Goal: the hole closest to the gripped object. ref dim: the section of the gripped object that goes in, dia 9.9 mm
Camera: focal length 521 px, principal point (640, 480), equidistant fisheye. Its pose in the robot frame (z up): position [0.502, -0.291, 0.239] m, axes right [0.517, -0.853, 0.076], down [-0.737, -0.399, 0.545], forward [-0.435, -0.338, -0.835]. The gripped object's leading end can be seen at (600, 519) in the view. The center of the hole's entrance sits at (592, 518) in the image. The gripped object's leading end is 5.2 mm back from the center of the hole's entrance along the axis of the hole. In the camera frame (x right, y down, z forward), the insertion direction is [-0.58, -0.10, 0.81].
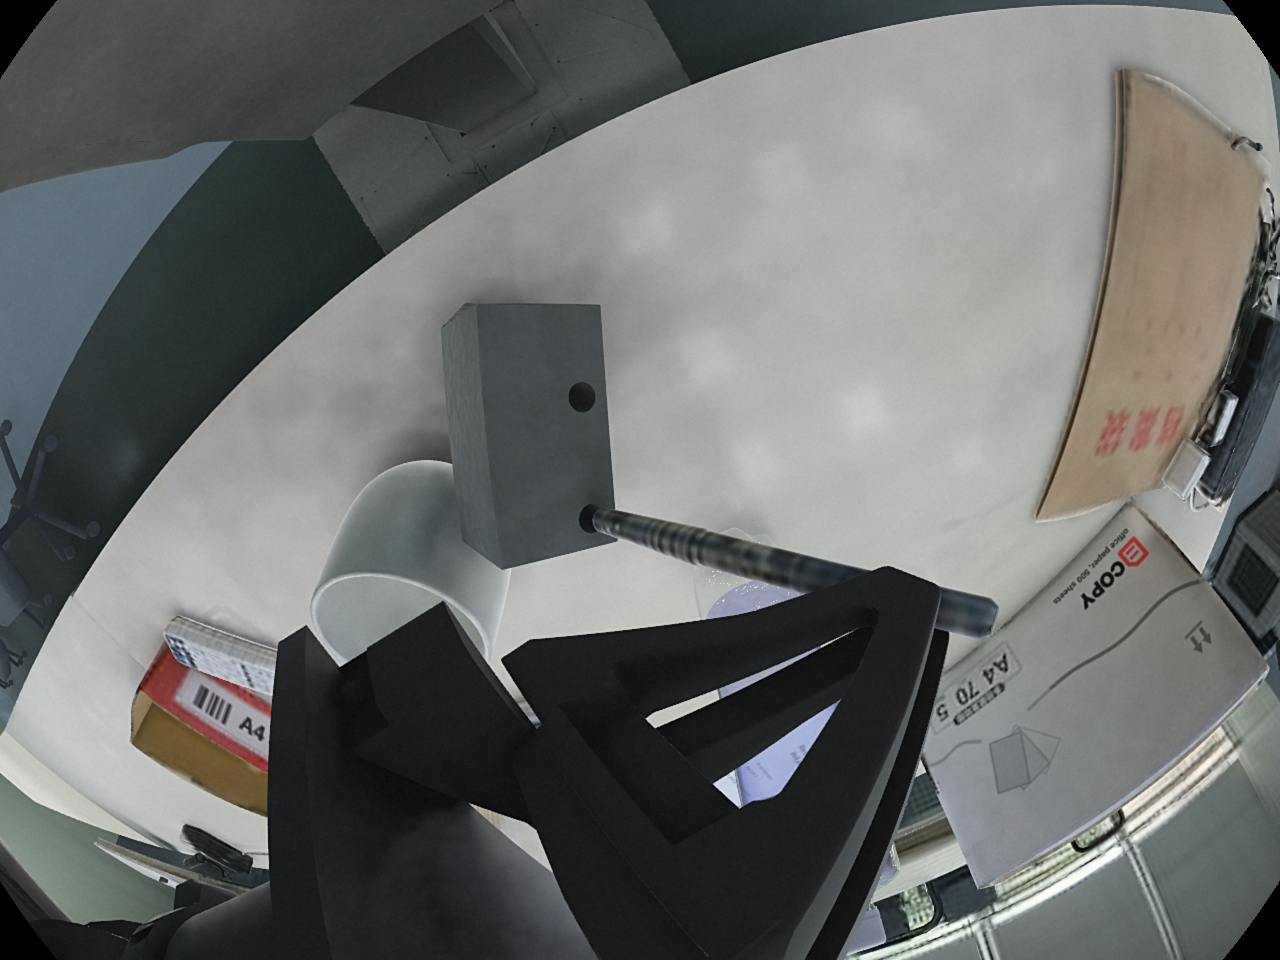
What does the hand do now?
Tilt the gripped object's tail end 5 deg nearer to the camera, pivoting on its leading end. Shift the gripped object 0.6 mm toward the bottom of the picture. Then push it straight in.
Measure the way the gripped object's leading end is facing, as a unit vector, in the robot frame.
[-0.58, 0.34, -0.74]
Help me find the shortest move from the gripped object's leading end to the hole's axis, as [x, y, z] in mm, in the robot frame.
[-0.5, 0.0, 0.4]
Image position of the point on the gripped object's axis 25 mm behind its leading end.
(648, 532)
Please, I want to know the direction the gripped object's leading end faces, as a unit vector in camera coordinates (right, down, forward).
[-0.65, -0.11, 0.75]
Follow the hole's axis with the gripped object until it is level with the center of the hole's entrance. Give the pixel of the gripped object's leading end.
(592, 516)
